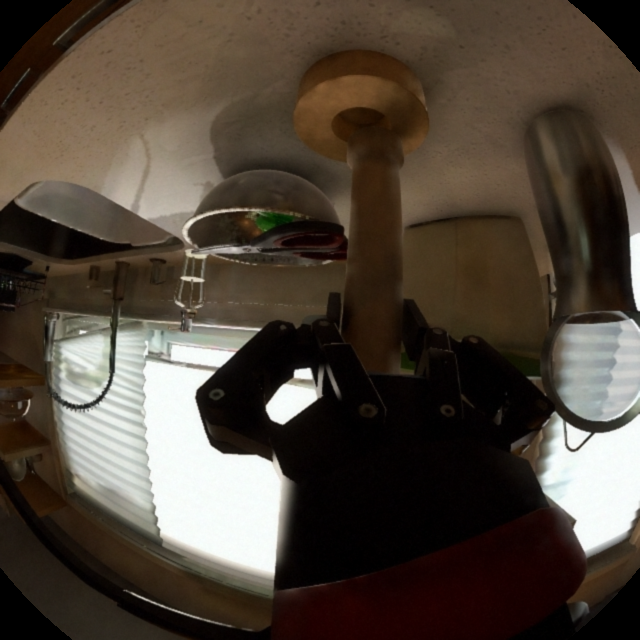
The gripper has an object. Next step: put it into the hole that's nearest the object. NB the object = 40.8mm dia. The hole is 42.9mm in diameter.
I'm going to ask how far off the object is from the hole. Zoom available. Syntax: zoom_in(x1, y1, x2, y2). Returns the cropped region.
zoom_in(220, 0, 540, 320)
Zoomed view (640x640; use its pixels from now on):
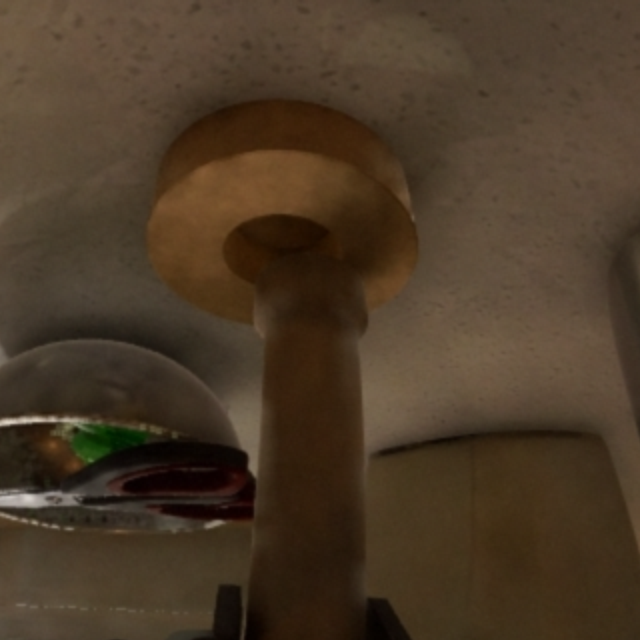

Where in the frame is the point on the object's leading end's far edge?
(309, 316)

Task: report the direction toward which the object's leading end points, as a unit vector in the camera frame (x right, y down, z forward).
[0.07, -1.00, 0.07]

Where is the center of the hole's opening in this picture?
(282, 254)

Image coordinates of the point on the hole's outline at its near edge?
(280, 212)

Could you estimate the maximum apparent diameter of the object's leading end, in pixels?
108

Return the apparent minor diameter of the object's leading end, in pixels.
65

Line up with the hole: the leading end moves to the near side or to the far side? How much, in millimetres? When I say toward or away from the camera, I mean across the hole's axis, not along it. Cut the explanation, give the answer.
11 mm to the near side

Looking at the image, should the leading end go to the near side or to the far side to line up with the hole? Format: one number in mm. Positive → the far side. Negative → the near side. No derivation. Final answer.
-11

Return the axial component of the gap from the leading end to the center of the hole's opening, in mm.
6

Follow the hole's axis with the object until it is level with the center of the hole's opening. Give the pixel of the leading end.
(309, 274)

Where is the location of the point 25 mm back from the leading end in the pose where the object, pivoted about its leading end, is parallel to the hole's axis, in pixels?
(311, 336)

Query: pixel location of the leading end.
(310, 285)
